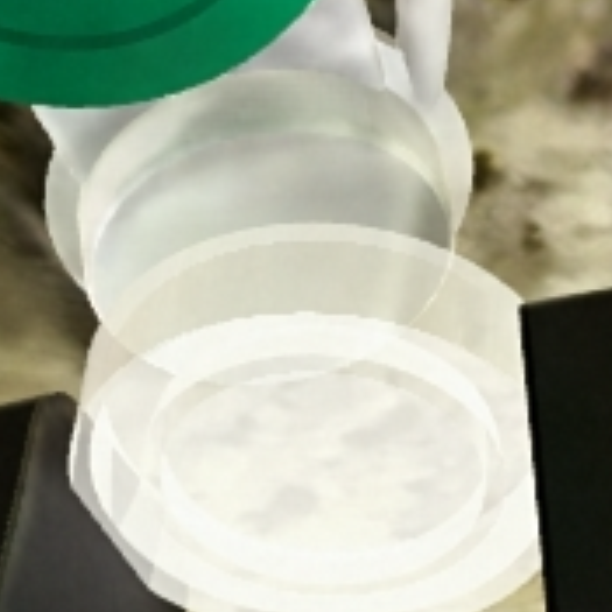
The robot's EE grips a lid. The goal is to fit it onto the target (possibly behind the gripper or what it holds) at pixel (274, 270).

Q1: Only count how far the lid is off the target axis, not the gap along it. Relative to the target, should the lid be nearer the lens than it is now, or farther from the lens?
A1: Nearer
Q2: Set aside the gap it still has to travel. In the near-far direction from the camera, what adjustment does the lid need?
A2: Move it nearer the camera.
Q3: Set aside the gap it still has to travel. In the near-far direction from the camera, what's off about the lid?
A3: It's too far from the camera.
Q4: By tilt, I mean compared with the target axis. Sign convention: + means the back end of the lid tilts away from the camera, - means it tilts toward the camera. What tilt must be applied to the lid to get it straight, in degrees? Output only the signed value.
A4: +6
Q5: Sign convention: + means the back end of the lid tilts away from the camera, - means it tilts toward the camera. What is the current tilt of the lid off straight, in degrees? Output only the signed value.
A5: -6
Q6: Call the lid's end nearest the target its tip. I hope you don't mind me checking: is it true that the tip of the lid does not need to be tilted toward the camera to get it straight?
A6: No
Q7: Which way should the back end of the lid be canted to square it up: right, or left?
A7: It should be canted right.
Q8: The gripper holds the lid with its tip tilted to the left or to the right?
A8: The tip is tilted to the right.
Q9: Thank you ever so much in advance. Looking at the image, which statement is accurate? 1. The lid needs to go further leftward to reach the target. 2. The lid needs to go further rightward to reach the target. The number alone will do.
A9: 1
